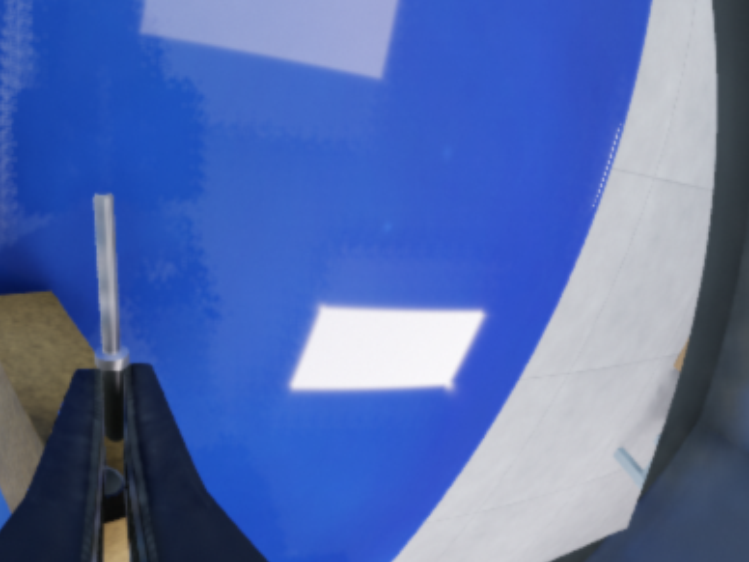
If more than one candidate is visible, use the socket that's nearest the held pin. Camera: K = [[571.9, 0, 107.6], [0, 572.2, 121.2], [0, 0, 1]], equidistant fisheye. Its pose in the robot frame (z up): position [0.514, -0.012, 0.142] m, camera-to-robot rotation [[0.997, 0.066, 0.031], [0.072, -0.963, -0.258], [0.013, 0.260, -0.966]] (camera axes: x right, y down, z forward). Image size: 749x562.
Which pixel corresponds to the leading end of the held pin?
(116, 438)
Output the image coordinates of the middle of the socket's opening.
(103, 481)
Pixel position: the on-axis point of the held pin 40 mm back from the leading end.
(106, 241)
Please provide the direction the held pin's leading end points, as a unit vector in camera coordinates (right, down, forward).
[0.05, 0.99, 0.12]
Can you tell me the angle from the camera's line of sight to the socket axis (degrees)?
40.1 deg
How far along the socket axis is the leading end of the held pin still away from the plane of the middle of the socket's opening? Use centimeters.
1.01 cm
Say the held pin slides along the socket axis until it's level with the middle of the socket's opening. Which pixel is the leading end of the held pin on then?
(106, 470)
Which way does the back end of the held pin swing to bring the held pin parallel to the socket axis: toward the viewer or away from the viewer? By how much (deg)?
toward, 5.2 deg
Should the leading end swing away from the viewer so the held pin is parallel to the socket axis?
yes
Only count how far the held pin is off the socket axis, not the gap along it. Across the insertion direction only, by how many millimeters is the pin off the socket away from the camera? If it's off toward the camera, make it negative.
+2.9 mm
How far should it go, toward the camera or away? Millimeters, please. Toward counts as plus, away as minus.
+2.9 mm
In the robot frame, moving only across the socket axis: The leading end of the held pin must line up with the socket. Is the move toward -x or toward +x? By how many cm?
-x, 0.06 cm
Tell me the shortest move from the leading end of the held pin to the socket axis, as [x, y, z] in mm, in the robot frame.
[-0.6, 0.1, 2.8]
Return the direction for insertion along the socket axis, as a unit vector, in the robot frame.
[-0.11, -0.99, 0.00]
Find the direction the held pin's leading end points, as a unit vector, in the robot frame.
[0.12, -0.98, 0.14]
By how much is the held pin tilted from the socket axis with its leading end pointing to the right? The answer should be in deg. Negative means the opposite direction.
14.4
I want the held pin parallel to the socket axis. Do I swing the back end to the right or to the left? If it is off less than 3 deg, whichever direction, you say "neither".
right
